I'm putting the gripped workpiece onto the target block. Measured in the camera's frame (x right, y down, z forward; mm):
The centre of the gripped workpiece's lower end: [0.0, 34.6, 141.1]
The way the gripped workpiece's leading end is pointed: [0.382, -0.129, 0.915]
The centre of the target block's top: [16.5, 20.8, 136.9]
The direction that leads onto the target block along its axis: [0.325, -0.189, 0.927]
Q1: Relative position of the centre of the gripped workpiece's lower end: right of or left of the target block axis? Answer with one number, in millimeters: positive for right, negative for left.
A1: -16.1

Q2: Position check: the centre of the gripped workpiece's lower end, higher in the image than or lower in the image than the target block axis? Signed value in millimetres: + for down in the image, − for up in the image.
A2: +14.4

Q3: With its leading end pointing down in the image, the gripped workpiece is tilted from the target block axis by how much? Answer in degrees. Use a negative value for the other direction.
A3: +3

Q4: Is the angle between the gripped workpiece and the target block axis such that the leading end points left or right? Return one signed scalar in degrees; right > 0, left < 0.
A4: +4
